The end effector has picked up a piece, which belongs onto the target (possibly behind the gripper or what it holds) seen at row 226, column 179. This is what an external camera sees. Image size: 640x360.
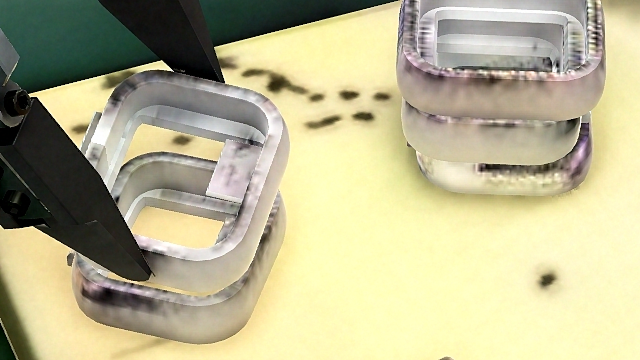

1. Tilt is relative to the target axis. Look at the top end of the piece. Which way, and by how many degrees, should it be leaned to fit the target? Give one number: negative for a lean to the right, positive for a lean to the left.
-1.6°
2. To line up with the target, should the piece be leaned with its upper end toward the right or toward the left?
Its upper end should be leaned toward the right.
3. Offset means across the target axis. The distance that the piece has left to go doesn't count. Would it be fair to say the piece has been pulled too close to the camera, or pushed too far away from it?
pulled
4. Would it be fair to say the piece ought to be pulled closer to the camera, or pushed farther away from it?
pushed
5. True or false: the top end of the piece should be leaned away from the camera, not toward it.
True
